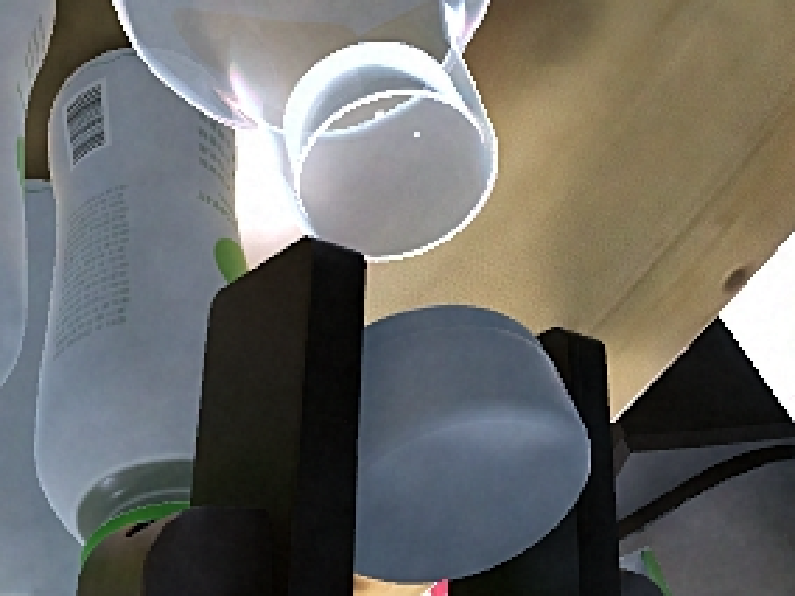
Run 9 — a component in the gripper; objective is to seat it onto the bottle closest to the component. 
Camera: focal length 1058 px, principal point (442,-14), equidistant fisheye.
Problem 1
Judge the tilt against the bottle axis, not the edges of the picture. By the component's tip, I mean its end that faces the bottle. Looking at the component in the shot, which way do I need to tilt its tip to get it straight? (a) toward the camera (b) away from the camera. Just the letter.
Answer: a
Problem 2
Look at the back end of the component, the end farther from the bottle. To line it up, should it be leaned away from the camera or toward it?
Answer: Away
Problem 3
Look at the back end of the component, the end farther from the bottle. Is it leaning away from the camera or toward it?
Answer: Toward it
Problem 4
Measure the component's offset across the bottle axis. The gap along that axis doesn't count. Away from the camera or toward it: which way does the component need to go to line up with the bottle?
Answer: toward
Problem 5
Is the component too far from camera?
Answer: Yes
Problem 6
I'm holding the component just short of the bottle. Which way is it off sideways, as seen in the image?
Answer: Left.
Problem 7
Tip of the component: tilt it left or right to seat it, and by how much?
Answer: Right by 2°
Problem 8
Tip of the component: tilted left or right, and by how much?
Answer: Left by 2°
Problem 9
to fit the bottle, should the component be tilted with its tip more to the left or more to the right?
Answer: right
